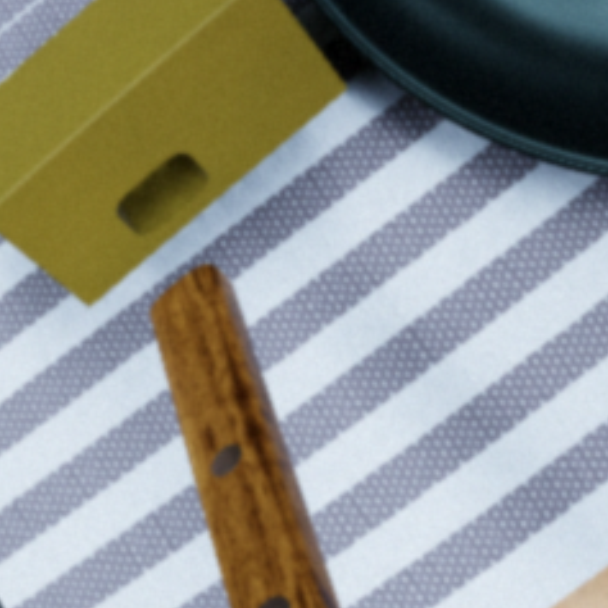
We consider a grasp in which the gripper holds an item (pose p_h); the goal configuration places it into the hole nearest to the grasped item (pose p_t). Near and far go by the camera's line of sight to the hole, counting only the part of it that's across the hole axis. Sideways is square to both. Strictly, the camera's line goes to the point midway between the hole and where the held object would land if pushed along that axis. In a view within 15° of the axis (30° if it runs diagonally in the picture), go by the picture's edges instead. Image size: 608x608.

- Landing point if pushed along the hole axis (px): (152, 231)
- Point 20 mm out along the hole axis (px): (197, 249)
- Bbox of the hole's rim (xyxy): [117, 153, 207, 234]
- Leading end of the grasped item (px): (188, 292)
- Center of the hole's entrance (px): (162, 194)

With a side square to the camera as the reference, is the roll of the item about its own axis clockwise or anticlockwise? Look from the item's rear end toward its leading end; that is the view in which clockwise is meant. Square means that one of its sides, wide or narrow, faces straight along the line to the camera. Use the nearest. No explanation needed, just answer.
Anticlockwise

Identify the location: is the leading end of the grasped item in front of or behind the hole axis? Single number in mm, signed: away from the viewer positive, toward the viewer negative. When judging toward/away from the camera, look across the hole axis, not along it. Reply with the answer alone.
7.0

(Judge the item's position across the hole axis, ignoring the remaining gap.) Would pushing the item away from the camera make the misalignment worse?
Yes
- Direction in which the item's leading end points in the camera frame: [-0.19, -0.51, 0.84]
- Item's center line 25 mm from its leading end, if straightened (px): (237, 372)
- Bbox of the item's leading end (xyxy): [154, 262, 222, 320]

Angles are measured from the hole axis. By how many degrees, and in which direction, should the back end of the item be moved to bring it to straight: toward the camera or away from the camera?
12°, away from the camera

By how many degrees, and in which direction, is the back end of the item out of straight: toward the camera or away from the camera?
12°, toward the camera

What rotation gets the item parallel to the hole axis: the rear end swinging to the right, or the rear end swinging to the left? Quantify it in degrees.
7° right

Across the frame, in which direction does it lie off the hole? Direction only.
left

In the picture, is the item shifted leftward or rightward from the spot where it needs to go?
It's shifted leftward.
